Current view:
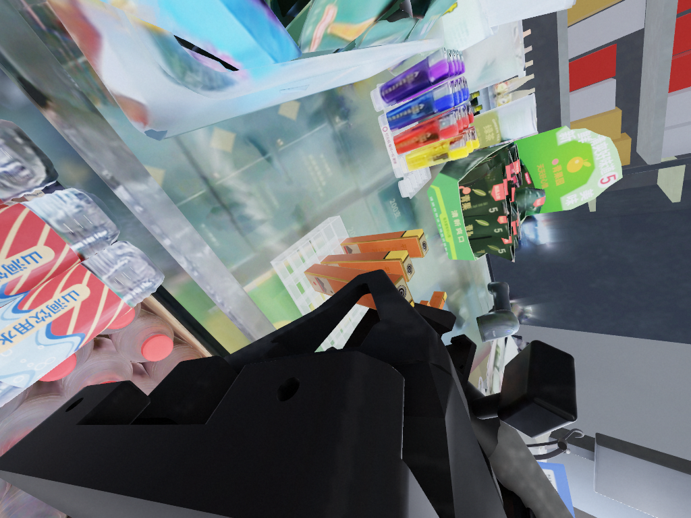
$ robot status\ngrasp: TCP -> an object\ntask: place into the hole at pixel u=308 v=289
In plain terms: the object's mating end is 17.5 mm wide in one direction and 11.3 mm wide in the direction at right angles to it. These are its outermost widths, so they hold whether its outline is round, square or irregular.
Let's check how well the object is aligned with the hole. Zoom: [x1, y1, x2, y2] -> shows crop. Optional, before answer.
[270, 220, 370, 320]
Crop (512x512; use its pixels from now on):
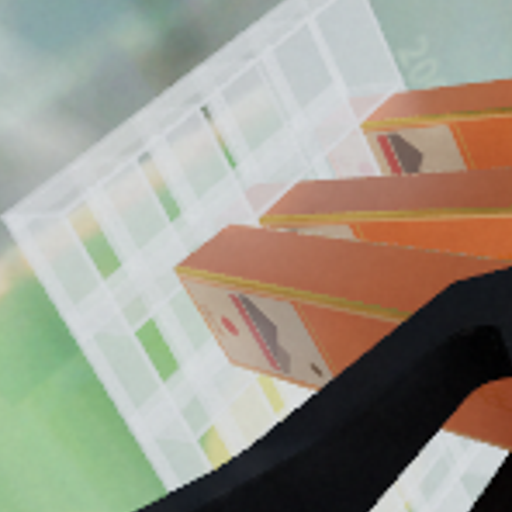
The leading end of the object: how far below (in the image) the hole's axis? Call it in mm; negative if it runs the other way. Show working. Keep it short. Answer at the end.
Leading end at (230, 293), hole at (195, 356)
Gap along the axis ≈ 5.9 mm
Pushed straight in, it lands at (202, 293)
Its miss has a component of 63.3 px toward the top of the picture
Scale that way ≈ 7.02 px/mm
Offset = 63.3 / 7.02 = 9.0 mm
So: -9.0
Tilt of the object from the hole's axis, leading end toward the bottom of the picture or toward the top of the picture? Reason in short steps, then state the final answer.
Leading end at (230, 293)
30 mm back along its center line: (353, 321)
If it were straight, that would be at (390, 297)
The difference has a component of 26.0 px toward the bottom of the picture
At about 8.12 px/mm, that's 26.0 / 8.12 = 3.2 mm
Its tail end leans asin(3.2 / 30) = 6° that way, so its leading end points toward the top of the picture
So: up
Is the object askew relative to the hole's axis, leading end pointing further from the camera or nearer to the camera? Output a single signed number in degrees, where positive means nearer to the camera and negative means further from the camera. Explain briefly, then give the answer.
If it were straight, the object would be seen about 42° from end-on
It's seen about 31° from end-on
Its tail end leans 42 - 31 = 11° nearer to the camera, so its leading end points further from the camera
So: -11
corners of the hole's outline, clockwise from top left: (135, 333), (195, 276), (250, 377), (195, 436)
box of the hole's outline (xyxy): [135, 276, 250, 436]
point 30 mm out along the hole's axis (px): (349, 367)
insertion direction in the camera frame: [-0.75, 0.03, 0.66]
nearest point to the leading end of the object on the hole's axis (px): (222, 358)
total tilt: 13°
